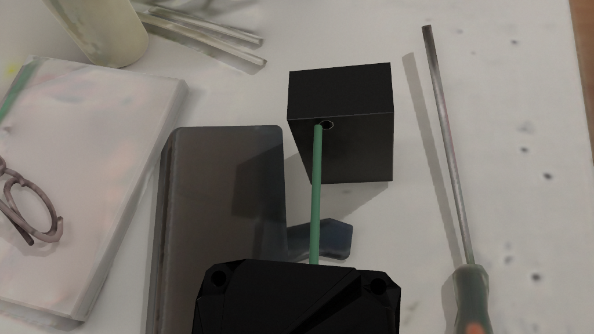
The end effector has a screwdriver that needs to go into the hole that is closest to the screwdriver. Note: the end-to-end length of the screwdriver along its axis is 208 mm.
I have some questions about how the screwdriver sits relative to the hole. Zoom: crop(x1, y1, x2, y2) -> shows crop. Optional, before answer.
crop(270, 80, 370, 180)
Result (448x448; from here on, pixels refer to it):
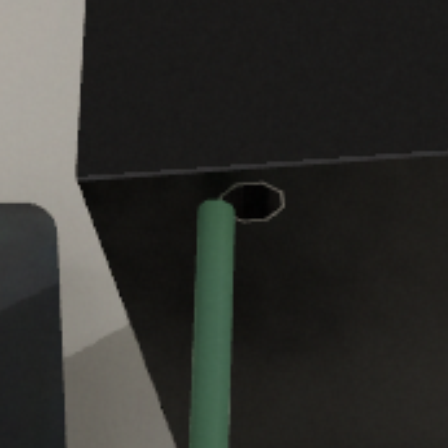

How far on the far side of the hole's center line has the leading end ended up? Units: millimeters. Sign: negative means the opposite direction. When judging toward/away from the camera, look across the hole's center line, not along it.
-1.9

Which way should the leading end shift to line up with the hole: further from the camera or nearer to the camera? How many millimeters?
1.9 mm further

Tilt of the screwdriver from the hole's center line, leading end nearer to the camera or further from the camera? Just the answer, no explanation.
further

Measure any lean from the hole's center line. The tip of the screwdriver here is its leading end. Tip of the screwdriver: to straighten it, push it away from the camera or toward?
Toward

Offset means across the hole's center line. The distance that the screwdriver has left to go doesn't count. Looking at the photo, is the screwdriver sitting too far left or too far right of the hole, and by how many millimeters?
Too far left, 4.4 mm

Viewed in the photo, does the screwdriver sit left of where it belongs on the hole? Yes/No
Yes
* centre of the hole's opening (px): (252, 202)
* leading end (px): (217, 210)
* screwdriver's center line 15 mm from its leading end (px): (213, 314)
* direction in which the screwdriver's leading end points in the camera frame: [0.05, -0.87, 0.49]
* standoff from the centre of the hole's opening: 2.4 mm
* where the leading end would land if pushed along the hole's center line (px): (217, 193)
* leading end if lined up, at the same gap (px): (252, 219)
